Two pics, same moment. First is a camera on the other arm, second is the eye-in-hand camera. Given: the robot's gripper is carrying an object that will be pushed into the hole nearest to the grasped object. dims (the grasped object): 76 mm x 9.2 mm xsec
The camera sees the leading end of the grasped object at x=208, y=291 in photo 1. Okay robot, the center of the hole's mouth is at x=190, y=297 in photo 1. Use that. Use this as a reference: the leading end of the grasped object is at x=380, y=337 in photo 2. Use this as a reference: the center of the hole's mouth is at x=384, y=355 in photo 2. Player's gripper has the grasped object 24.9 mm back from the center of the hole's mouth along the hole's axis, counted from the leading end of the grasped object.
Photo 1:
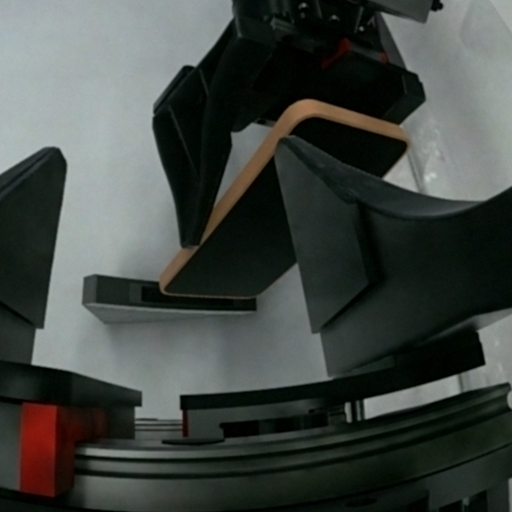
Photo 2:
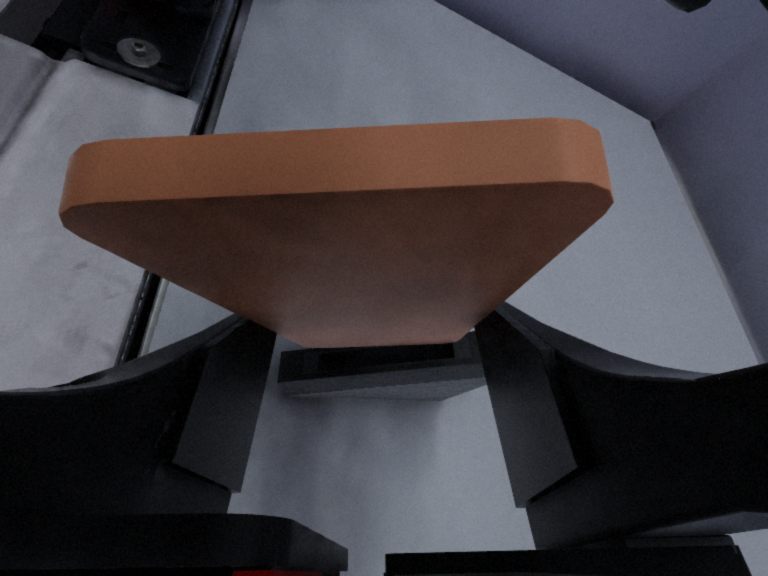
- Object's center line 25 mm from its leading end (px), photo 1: x=226, y=274
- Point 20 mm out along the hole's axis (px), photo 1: x=206, y=294
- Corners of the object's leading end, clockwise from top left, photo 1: x=161, y=282, x=248, y=287, x=251, y=298, x=163, y=294
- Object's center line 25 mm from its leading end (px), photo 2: x=378, y=329
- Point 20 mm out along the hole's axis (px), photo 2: x=378, y=339
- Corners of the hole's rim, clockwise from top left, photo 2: x=318, y=353, x=452, y=339, x=454, y=357, x=317, y=371
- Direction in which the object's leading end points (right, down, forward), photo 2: [0.03, 0.26, 0.97]
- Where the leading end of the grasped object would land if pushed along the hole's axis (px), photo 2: x=388, y=357
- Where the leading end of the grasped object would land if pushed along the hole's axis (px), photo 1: x=187, y=295

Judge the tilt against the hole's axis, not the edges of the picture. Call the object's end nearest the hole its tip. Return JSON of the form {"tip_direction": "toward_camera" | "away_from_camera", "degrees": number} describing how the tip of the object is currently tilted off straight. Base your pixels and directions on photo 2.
{"tip_direction": "away_from_camera", "degrees": 21.0}

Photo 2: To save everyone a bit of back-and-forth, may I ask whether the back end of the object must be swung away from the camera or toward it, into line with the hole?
Away

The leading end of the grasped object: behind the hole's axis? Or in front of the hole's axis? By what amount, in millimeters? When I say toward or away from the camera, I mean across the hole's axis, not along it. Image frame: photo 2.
2 mm in front

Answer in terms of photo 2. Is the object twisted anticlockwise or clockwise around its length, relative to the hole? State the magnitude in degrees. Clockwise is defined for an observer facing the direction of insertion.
2.0° clockwise

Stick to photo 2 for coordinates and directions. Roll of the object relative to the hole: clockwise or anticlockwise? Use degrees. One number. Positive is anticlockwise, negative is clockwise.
-2.0

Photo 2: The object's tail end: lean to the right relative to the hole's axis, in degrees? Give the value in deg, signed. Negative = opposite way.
+0.3

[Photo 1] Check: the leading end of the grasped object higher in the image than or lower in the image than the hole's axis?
Higher

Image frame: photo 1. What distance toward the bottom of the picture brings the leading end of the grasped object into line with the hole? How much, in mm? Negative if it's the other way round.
+2

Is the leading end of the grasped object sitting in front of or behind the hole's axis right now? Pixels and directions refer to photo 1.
In front
